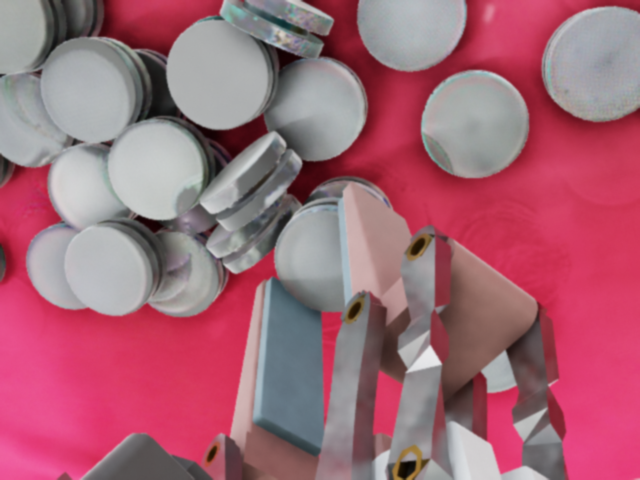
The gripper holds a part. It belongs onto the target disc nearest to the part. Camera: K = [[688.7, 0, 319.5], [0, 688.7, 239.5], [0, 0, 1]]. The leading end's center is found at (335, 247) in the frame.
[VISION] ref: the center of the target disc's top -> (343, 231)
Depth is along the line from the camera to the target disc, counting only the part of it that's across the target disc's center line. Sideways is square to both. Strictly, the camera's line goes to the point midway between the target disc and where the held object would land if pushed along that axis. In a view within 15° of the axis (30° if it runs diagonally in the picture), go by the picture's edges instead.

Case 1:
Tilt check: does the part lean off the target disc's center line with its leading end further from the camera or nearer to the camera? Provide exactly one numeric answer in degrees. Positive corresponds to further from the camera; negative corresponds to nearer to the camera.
-3
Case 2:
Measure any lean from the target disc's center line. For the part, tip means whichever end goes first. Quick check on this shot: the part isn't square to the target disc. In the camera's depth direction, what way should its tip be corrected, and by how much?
Away from the camera, 3°
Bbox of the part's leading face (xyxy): [284, 197, 387, 295]
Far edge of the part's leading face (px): (313, 289)
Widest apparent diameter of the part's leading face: 106 px
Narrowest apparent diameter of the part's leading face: 97 px
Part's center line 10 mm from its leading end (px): (329, 259)
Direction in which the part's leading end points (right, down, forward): [0.18, -0.35, 0.92]
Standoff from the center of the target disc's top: 18 mm
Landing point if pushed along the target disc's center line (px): (343, 230)
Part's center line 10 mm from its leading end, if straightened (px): (330, 257)
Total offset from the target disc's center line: 0 mm
